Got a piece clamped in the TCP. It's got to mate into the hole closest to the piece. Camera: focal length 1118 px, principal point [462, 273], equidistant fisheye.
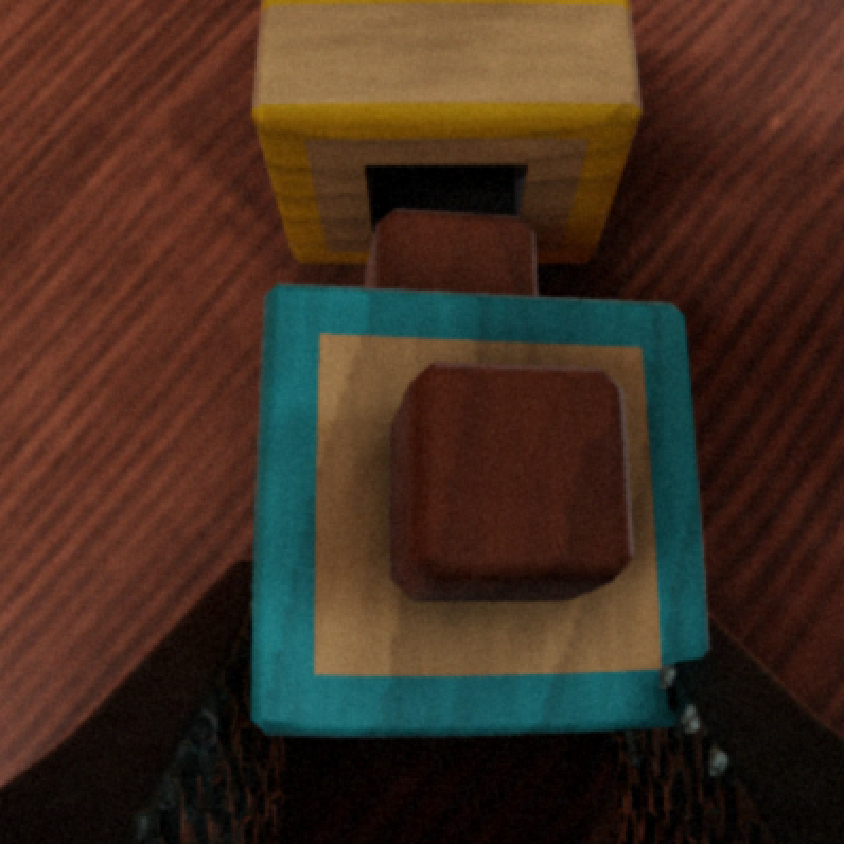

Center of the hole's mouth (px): [445, 201]
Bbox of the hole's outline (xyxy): [363, 165, 529, 233]
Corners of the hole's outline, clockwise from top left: [363, 165], [529, 165], [517, 233], [371, 233]
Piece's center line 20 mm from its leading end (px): [449, 457]
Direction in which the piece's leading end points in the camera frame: [-0.02, -0.92, 0.39]
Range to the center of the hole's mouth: 10.2 cm
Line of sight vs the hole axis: 64 degrees
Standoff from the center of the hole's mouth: 4.0 mm
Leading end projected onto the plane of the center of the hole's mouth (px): [446, 197]

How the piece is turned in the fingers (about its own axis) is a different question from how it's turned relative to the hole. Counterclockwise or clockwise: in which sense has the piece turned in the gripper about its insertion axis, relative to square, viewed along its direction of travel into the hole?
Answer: Clockwise

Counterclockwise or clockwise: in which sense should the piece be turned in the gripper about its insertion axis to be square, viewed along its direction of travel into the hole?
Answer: Counterclockwise

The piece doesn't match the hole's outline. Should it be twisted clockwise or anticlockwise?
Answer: anticlockwise

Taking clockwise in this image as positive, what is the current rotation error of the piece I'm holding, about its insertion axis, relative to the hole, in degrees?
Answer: +9°

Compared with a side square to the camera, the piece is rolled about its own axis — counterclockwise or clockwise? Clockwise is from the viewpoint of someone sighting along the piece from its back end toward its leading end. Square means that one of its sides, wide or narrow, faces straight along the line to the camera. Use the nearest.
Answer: Clockwise
